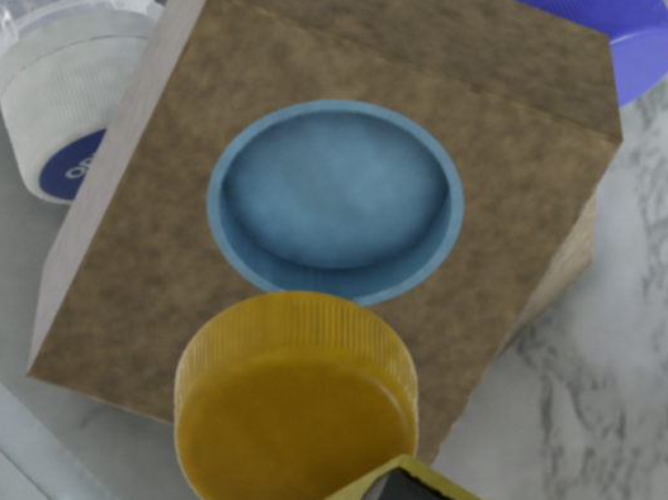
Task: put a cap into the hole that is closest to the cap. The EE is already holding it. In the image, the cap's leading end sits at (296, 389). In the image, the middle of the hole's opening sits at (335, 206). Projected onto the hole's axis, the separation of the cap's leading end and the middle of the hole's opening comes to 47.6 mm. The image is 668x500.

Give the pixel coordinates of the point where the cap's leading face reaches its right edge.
(416, 390)

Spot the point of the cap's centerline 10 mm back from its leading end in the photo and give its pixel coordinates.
(296, 438)

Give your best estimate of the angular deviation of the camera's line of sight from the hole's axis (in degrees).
36°

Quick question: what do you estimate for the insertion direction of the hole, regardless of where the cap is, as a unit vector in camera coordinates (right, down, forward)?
[0.01, -0.56, 0.83]

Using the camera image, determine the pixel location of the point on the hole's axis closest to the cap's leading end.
(332, 426)

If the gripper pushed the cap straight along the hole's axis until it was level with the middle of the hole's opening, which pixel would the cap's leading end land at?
(302, 172)

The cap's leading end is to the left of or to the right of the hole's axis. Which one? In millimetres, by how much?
left, 5 mm

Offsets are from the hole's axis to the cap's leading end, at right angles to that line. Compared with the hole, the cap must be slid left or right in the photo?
Right

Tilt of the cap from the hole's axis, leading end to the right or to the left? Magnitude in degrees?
left, 1°

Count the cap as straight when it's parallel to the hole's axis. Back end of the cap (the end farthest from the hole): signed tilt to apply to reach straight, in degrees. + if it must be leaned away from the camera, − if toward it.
3°

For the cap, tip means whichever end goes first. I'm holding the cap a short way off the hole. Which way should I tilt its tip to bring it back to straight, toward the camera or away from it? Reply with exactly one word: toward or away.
toward

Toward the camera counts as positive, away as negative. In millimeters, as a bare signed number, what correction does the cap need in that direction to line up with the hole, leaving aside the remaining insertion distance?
-6
